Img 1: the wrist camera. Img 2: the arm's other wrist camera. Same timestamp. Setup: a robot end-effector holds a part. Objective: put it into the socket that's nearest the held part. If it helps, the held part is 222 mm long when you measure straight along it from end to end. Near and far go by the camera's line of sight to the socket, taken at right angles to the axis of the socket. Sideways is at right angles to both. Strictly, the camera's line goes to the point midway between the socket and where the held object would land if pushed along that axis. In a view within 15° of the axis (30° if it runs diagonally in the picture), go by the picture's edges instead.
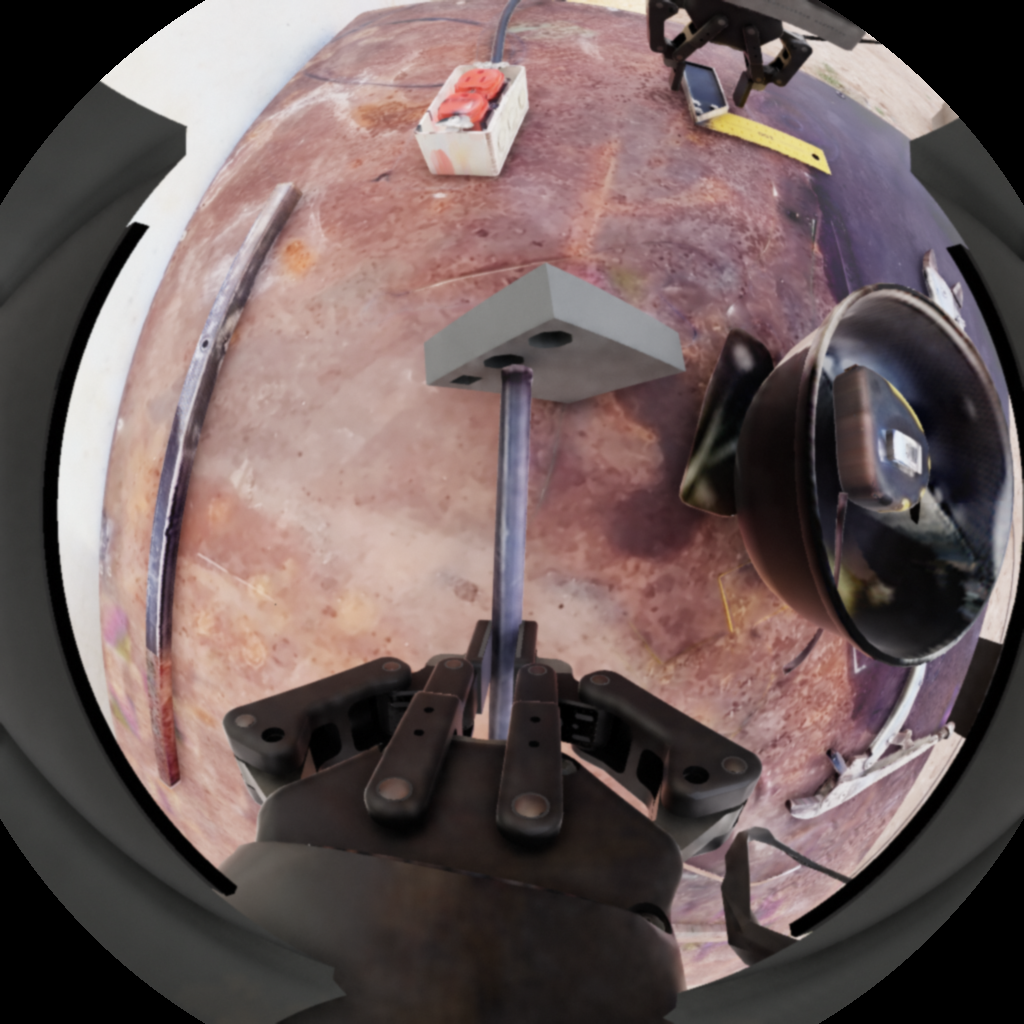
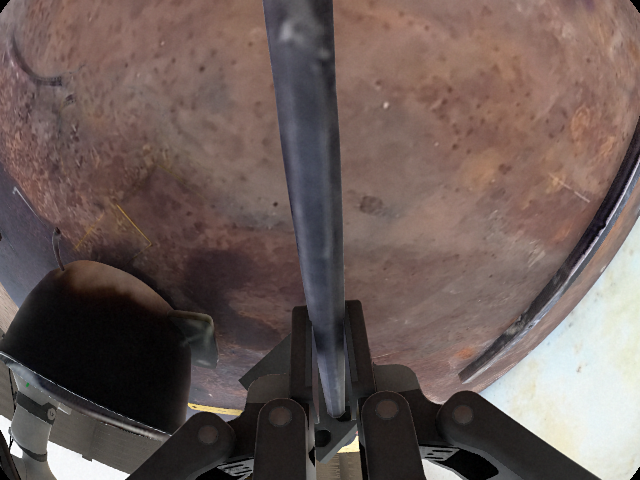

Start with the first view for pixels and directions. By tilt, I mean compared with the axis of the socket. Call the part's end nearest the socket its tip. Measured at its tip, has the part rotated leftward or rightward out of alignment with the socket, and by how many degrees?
Rightward, 8.1°
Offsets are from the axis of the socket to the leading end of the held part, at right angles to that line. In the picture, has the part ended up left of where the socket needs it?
No
